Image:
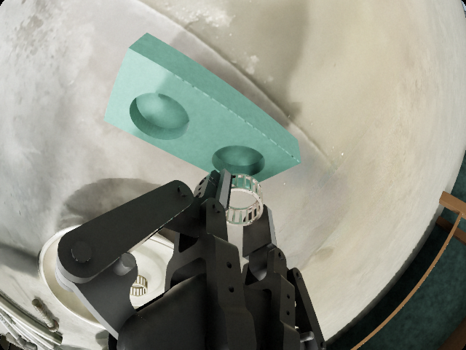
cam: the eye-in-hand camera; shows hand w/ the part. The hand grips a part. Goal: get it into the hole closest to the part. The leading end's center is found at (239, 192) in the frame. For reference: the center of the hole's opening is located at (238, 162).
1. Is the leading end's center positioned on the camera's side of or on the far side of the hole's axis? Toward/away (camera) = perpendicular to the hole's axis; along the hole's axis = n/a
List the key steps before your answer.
Leading end at (239, 192), hole at (238, 162)
Gap along the axis ≈ 16.9 mm
Pushed straight in, it lands at (240, 173)
Its miss has a component of 10.1 px away from the camera
Scale that way ≈ 0.75 px/mm
Offset = 10.1 / 0.75 = 13.5 mm
So: Far side
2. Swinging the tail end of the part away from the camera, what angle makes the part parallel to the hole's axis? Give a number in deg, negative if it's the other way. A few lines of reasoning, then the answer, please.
Leading end at (239, 192)
10 mm back along its center line: (238, 201)
If it were straight, that would be at (238, 205)
The difference has a component of 2.6 px towards the camera
At about 0.57 px/mm, that's 2.6 / 0.57 = 4.6 mm
Its tail end leans asin(4.6 / 10) = 27° that way, so its leading end points away from the camera
So: 27
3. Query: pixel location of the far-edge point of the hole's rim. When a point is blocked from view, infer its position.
(237, 176)
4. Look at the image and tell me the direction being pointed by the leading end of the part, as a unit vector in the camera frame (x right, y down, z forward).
[0.07, -0.51, 0.85]
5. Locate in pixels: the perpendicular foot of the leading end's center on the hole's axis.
(236, 183)
